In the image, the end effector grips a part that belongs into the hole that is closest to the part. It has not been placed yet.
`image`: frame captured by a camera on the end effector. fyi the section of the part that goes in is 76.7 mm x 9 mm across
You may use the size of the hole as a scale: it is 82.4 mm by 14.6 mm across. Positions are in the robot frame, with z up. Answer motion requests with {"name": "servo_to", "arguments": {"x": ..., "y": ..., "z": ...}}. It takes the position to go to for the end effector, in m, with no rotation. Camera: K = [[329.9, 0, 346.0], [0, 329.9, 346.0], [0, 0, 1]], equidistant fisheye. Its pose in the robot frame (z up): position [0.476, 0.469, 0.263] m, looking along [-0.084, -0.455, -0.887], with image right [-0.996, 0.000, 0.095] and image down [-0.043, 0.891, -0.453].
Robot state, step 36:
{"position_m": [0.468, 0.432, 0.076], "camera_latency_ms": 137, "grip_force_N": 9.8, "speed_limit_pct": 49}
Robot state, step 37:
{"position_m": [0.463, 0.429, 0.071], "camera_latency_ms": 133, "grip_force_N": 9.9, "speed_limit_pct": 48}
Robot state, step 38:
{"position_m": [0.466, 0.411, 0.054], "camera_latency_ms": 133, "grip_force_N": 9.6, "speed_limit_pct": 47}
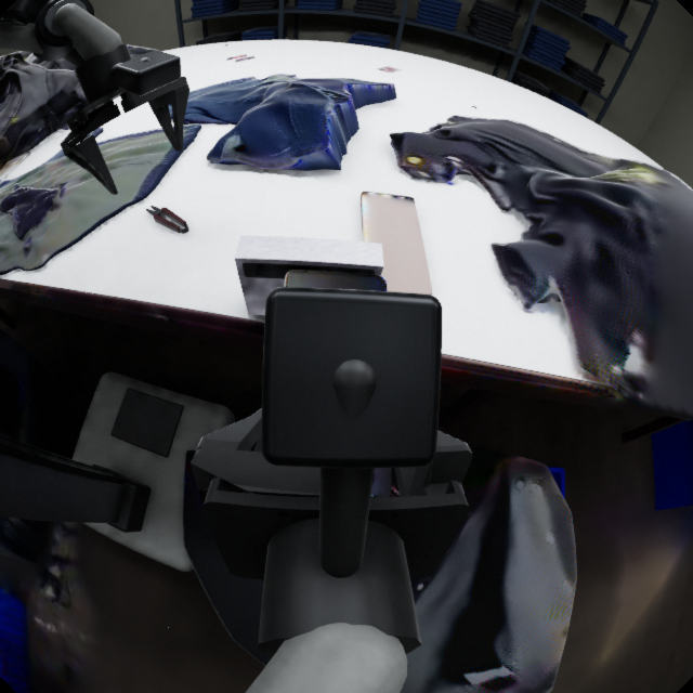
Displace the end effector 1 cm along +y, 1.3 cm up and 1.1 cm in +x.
{"name": "servo_to", "arguments": {"x": 0.477, "y": 0.421, "z": 0.067}}

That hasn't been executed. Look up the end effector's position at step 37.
[0.463, 0.429, 0.071]

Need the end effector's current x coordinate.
0.466 m
